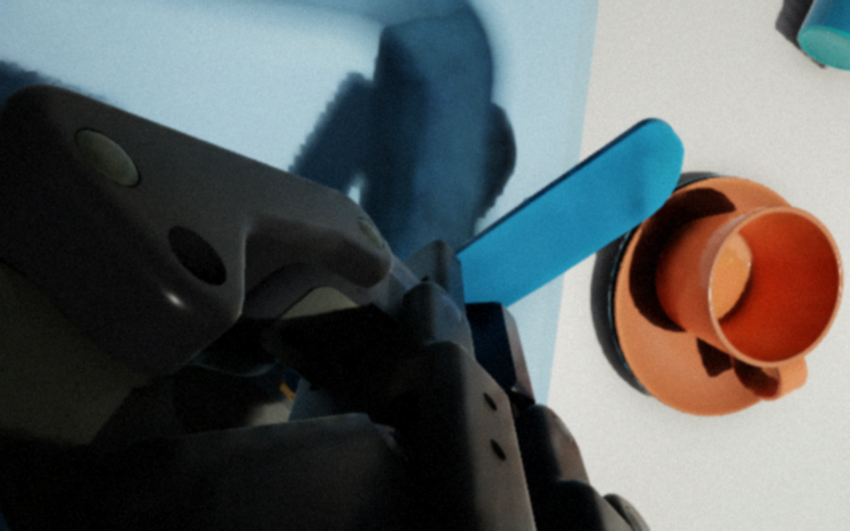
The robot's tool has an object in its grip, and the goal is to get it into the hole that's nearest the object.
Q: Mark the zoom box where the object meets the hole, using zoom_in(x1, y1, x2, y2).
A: zoom_in(190, 290, 360, 460)
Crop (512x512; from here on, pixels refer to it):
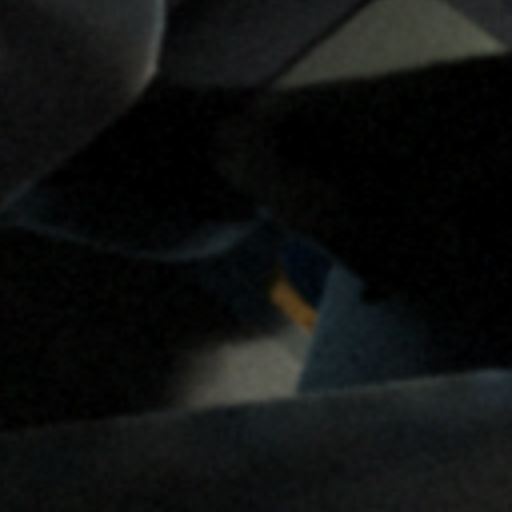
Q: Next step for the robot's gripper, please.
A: Swing the object's rear end 5° up in the image and 4° away from the camera, pivoting on its leading end. Turn it 7° clockwise, as seen from its rear end. Move the object 0.004 m down in the image and 0.002 m away from the camera. Then slide it straight in.
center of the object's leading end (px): (326, 309)
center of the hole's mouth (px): (357, 346)
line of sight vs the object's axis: 50°
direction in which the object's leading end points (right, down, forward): [-0.74, 0.51, 0.44]
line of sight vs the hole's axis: 54°
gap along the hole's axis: 0.002 m
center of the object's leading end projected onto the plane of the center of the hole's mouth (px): (313, 320)
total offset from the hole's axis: 0.005 m
